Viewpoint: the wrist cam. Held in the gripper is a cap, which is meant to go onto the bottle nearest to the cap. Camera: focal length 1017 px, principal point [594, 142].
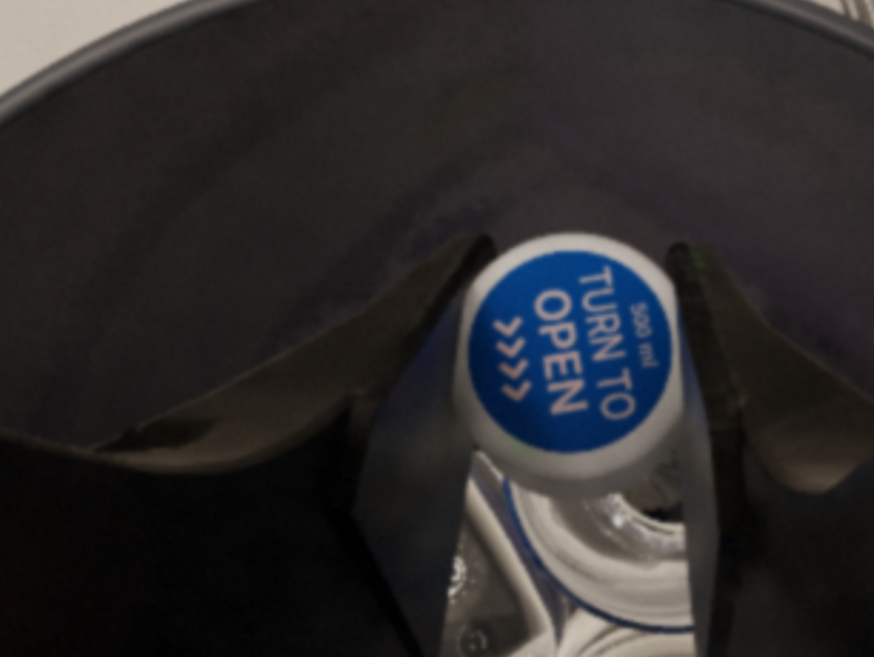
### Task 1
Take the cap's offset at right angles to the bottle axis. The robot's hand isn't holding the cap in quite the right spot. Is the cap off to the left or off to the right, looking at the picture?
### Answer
It's off to the left.

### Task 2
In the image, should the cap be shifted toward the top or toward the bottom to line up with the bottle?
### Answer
Toward the bottom

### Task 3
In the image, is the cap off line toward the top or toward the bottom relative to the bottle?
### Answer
Toward the top

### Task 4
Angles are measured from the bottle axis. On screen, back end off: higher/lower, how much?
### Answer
Higher, 8.0°
